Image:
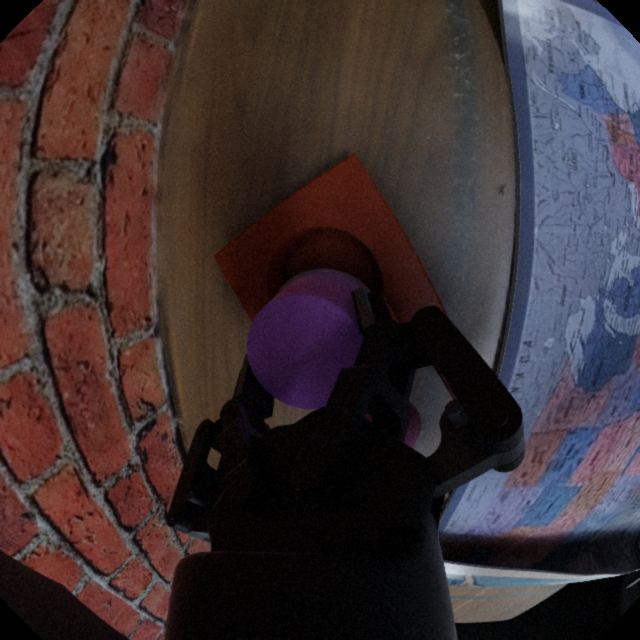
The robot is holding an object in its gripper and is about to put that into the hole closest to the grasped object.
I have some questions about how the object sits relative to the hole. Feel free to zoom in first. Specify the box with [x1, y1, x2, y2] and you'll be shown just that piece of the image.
[220, 150, 490, 420]
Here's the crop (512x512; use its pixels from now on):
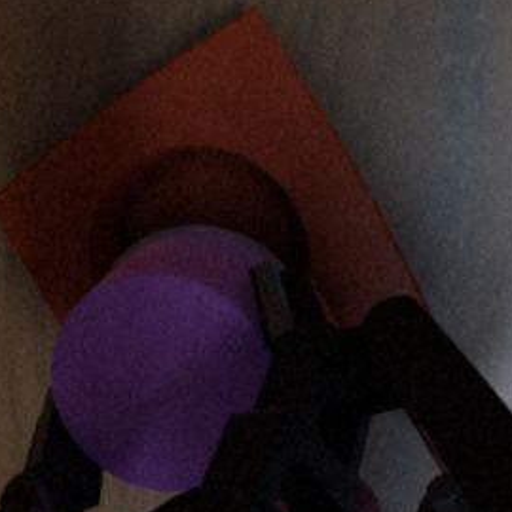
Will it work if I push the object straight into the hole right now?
Not yet. Swing the object's rear end 4 degrees left and 4 degrees down in the image, pivoting on its leading end. Move the object 3 mm left and 25 mm up in the image. Then slide it straight in.
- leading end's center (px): (198, 336)
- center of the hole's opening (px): (193, 261)
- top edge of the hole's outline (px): (193, 144)
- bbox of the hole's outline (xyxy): [89, 145, 310, 369]
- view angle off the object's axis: 19 degrees
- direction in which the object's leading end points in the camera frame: [0.21, -0.24, 0.95]
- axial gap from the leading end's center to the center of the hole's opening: 5 mm
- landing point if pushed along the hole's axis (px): (202, 331)
